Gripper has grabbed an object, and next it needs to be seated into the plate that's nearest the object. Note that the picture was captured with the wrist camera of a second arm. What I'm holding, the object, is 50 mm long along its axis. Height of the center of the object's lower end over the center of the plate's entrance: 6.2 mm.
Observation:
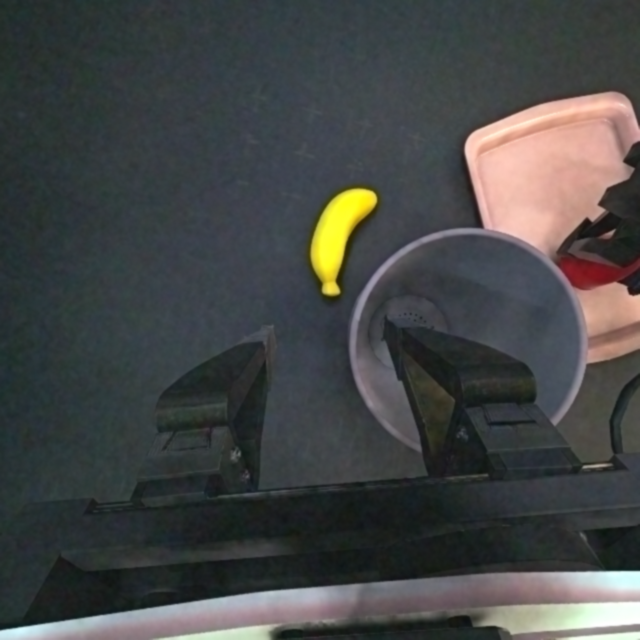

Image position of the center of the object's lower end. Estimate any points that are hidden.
[581, 265]
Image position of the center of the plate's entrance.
[579, 230]
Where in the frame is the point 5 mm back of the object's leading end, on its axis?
[587, 263]
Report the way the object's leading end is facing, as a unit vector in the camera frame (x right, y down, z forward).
[-0.04, 0.10, 0.99]
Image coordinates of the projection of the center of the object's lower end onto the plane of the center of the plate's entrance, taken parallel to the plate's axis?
[575, 266]
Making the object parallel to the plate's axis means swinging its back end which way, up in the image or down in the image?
down
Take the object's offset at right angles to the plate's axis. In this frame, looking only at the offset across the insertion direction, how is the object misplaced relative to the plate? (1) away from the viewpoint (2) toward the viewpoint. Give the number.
2
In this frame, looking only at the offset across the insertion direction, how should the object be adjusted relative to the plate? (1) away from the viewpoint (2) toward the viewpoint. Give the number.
1
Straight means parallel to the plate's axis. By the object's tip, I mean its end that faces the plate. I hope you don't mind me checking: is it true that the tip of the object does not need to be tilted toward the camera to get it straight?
Yes
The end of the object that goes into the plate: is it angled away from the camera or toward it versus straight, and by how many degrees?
Toward the camera, 4°
